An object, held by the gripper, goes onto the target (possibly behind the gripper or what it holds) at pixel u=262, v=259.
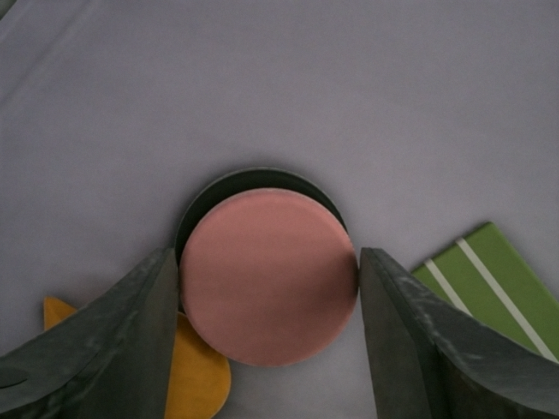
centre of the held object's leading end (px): [269, 271]
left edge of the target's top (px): [173, 259]
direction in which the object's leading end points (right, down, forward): [0.00, -0.19, 0.98]

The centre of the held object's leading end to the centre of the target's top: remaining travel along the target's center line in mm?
Can't tell exactly when looking along the axis: roughly 0 to 17 mm. A side view would settle it.
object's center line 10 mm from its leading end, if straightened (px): [269, 282]
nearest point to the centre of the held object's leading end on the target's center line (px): [262, 261]
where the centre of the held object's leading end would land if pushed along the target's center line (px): [269, 269]

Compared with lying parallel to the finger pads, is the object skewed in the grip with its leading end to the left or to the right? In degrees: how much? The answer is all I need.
right, 0.7°

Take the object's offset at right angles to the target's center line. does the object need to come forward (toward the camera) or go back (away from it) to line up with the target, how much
forward, 2.6 mm

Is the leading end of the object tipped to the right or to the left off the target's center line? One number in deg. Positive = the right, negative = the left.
1.2
